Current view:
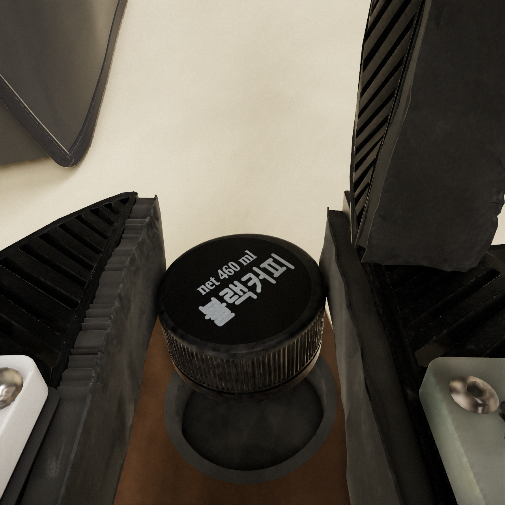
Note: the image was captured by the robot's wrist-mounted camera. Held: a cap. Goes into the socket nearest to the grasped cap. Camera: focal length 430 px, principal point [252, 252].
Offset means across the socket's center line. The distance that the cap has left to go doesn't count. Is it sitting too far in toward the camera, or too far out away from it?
Too far out away from it
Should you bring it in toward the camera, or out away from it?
In toward the camera
